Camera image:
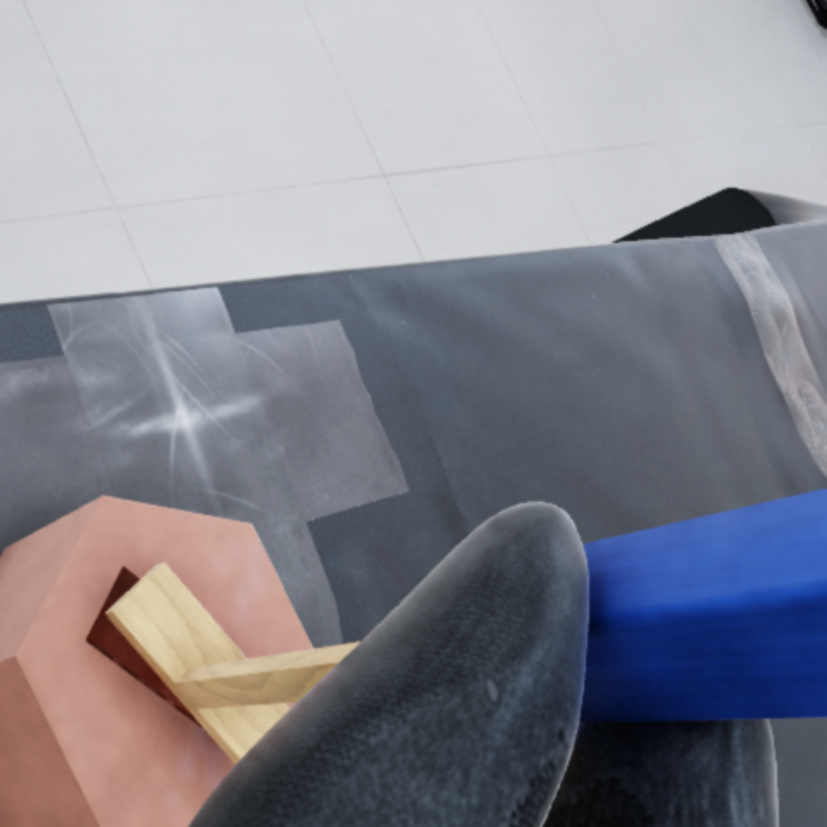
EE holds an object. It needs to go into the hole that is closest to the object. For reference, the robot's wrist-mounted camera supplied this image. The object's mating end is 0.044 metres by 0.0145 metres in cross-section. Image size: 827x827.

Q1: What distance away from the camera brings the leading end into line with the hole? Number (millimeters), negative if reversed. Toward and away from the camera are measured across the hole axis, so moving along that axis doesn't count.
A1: 4.9
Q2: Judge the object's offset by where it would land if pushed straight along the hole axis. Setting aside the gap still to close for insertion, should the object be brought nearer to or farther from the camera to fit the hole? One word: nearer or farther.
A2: farther
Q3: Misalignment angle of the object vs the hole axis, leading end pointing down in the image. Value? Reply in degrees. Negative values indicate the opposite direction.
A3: -3
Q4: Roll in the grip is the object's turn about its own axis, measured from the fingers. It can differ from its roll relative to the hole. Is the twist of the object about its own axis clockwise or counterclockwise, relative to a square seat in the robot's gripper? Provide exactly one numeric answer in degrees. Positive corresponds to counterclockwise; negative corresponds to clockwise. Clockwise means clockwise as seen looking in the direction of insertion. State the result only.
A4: -8
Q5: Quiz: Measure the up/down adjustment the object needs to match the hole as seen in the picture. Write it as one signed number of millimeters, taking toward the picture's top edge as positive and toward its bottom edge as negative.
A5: +1.2 mm
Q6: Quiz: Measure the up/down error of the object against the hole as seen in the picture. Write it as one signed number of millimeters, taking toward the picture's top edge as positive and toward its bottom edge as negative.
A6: -1.2 mm
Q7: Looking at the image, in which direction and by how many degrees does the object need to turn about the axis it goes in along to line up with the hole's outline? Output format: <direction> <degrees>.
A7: counterclockwise 15
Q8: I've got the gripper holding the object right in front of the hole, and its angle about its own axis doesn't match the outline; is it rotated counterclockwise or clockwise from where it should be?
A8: It's rotated 15° clockwise from where it should be.
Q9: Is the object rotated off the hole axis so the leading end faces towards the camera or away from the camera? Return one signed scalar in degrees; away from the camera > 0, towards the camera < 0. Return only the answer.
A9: 18
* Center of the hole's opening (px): (191,669)
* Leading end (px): (201,671)
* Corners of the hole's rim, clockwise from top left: (123,565), (284,694), (257,770), (85,640)
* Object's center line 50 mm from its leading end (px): (317,655)
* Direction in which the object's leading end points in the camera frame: [-0.43, 0.22, 0.88]
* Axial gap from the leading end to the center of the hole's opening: 8.9 mm
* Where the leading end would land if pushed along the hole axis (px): (175,680)
